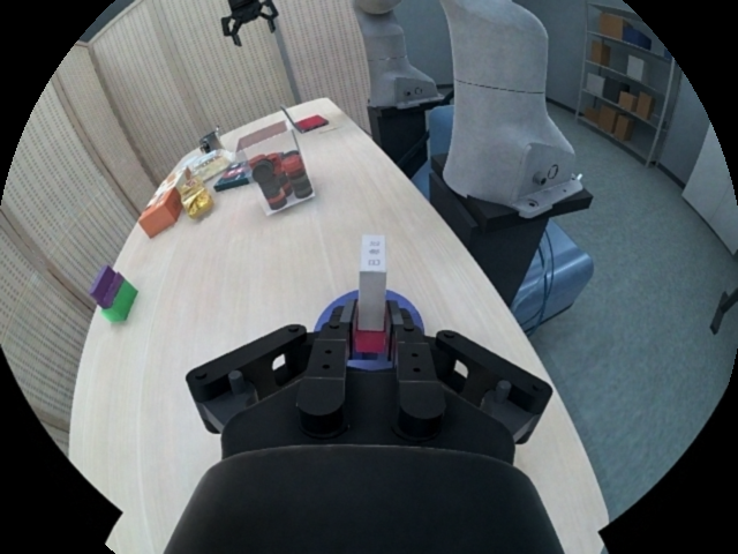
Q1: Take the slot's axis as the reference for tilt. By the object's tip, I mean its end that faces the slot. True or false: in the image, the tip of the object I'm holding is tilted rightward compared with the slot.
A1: False

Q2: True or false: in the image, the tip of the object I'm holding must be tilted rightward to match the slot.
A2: True

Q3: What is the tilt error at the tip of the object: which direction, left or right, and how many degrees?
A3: Left, 13°

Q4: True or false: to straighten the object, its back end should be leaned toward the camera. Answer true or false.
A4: true

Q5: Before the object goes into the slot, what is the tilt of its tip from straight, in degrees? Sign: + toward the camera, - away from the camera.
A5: +8°

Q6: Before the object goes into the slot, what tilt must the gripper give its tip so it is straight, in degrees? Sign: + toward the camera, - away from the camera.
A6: -8°

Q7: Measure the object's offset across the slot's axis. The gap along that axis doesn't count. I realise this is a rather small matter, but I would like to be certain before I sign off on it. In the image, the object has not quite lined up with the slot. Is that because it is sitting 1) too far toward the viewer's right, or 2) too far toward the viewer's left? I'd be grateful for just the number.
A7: 1

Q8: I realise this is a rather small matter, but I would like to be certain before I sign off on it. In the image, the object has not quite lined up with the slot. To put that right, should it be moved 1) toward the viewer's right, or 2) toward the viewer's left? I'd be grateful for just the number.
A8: 2

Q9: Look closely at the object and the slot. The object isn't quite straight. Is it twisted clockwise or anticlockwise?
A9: anticlockwise
